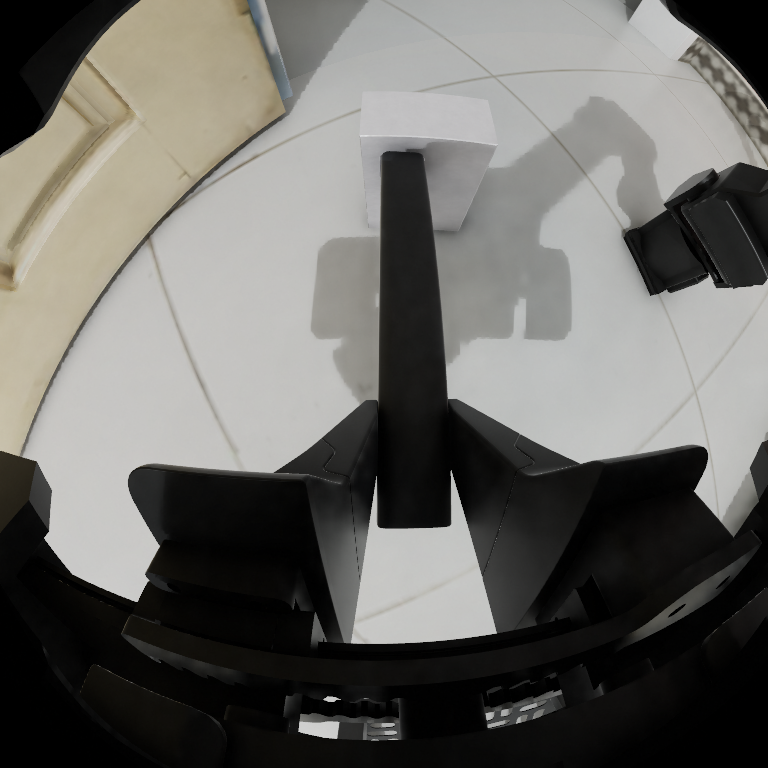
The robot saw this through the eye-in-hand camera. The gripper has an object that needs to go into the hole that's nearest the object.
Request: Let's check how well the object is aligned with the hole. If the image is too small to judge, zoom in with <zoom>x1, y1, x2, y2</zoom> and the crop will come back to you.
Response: <zoom>300, 100, 510, 310</zoom>
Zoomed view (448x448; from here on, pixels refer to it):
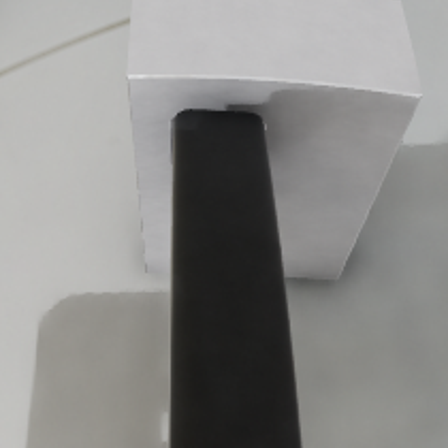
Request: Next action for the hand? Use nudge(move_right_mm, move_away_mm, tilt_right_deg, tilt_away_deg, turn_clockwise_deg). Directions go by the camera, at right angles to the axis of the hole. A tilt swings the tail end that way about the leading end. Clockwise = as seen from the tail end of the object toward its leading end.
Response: nudge(-0.2, 5.6, -1, 17, -2)
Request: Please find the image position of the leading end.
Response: [216, 143]
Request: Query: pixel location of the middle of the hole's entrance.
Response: [216, 143]
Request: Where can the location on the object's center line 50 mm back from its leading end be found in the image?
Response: [223, 273]
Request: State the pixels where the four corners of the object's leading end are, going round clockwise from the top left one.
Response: [174, 107], [265, 112], [255, 179], [171, 175]
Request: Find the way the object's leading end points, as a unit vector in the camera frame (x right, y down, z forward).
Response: [0.00, -0.95, 0.32]
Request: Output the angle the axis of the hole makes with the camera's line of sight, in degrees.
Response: 51°
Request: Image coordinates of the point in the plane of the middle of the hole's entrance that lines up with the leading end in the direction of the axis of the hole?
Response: [216, 131]
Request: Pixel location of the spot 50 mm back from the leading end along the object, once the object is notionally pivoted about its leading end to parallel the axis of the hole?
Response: [218, 311]
